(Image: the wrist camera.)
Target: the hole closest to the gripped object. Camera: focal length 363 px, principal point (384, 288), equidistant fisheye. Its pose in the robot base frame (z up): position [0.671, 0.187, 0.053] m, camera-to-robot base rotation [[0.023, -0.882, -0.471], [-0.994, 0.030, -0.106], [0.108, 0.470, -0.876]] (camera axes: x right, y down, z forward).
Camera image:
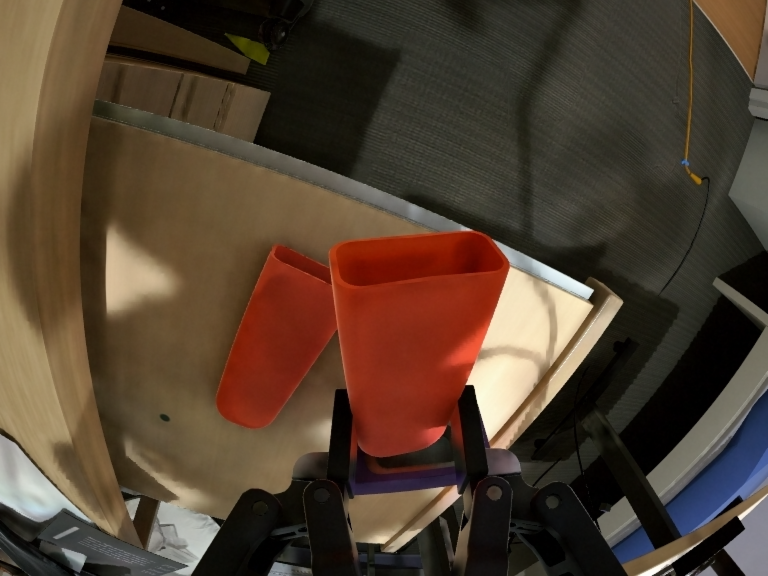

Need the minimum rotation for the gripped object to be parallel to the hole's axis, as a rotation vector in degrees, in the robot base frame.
[0, -1, -1]

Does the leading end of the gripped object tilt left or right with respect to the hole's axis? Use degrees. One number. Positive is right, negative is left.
1

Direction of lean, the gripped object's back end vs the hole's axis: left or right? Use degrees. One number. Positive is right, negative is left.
-1

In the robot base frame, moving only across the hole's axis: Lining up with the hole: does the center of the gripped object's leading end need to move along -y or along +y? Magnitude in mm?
-y, 9 mm

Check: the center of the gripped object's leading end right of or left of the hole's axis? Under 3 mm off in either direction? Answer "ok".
Left

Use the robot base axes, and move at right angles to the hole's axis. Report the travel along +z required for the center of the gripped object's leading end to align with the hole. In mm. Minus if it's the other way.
2

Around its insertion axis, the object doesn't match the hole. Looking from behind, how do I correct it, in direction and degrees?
Clockwise by 6°

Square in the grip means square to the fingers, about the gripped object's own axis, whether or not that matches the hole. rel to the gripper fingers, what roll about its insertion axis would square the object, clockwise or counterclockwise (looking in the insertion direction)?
clockwise

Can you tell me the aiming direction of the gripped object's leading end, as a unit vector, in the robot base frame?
[-0.98, -0.02, -0.21]

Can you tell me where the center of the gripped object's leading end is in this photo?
(397, 440)

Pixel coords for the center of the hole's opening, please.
(416, 445)

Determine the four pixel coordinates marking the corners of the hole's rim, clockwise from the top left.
(372, 430), (452, 422), (461, 460), (376, 469)

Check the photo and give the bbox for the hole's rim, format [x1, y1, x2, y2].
[372, 422, 461, 469]

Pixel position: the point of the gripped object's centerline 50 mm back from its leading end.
(405, 379)

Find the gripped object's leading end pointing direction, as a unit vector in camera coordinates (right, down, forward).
[-0.03, 0.76, 0.65]

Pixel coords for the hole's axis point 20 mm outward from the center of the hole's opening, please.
(421, 427)

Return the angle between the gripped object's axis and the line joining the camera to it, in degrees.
26°

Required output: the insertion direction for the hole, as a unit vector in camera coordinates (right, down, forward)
[-0.04, 0.75, 0.66]

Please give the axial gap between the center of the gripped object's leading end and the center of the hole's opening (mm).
3 mm

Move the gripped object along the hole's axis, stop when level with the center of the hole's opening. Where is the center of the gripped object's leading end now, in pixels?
(396, 443)

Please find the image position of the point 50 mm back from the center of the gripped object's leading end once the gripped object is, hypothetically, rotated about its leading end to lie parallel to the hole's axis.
(407, 381)
